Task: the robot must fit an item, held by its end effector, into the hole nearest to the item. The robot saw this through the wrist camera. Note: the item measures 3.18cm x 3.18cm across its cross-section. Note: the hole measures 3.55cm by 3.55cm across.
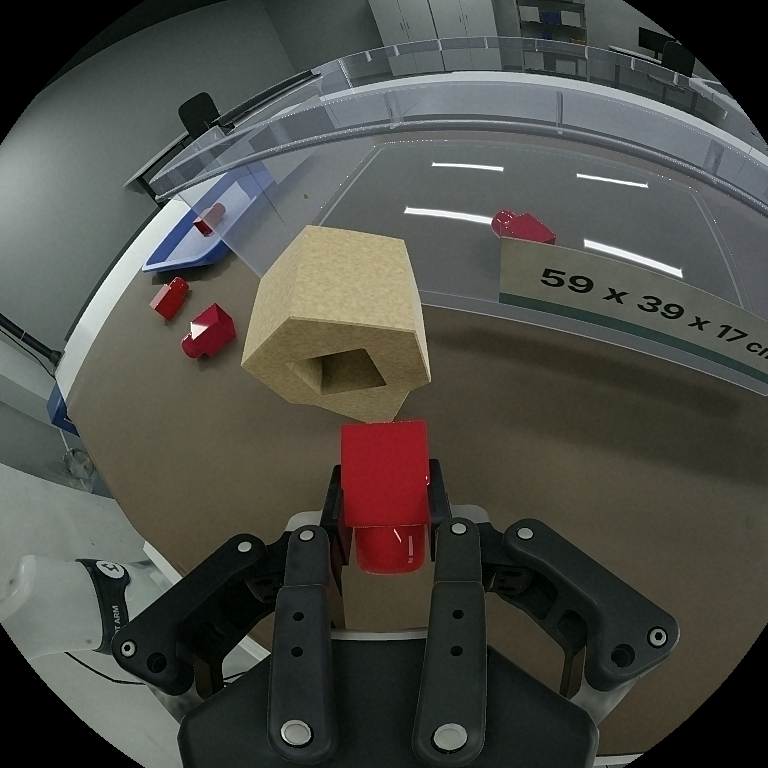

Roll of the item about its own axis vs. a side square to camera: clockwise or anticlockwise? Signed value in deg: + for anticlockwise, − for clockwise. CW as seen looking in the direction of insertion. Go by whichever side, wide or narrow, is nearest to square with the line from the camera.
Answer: 4

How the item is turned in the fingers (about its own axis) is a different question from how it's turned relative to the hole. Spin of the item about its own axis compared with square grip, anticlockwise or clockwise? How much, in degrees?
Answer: 0 deg

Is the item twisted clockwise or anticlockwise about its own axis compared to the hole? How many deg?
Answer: 10 deg clockwise

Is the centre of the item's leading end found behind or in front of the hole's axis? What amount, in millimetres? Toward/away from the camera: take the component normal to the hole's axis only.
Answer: 2 mm behind

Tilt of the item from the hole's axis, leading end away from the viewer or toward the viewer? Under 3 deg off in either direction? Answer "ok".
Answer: ok
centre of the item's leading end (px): [385, 433]
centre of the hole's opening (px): [339, 375]
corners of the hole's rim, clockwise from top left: [284, 363], [364, 347], [387, 385], [320, 395]
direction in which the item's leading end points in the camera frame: [-0.04, -0.91, 0.41]
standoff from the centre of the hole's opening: 27 mm
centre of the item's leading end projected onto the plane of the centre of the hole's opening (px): [383, 376]
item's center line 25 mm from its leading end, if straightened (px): [388, 492]
